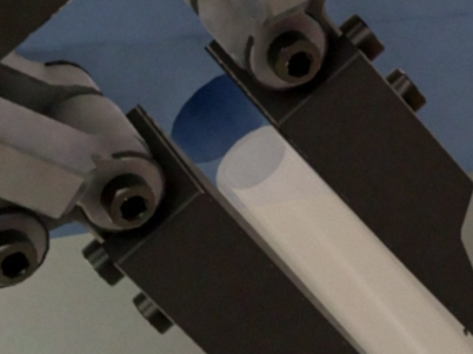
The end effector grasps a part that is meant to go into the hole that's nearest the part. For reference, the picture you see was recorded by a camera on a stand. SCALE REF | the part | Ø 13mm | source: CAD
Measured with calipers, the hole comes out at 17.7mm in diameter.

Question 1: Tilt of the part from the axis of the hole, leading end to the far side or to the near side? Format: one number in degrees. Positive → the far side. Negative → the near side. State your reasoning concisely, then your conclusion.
Leading end at (255, 161)
30 mm back along its center line: (377, 300)
If it were straight, that would be at (377, 303)
The difference has a component of 1.9 px to the near side
At about 3.72 px/mm, that's 1.9 / 3.72 = 0.5 mm
Its tail end leans asin(0.5 / 30) = 1° that way, so its leading end points to the far side
So: 1

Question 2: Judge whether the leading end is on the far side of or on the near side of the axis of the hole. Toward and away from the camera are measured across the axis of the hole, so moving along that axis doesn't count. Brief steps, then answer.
Leading end at (255, 161), hole at (222, 116)
Gap along the axis ≈ 15.0 mm
Pushed straight in, it lands at (200, 96)
Its miss has a component of 29.7 px to the near side
Scale that way ≈ 4.1 px/mm
Offset = 29.7 / 4.1 = 7.2 mm
So: Near side
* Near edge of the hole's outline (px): (198, 88)
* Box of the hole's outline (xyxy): [170, 69, 272, 162]
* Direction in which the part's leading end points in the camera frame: [-0.60, -0.59, 0.54]
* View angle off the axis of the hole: 54 degrees
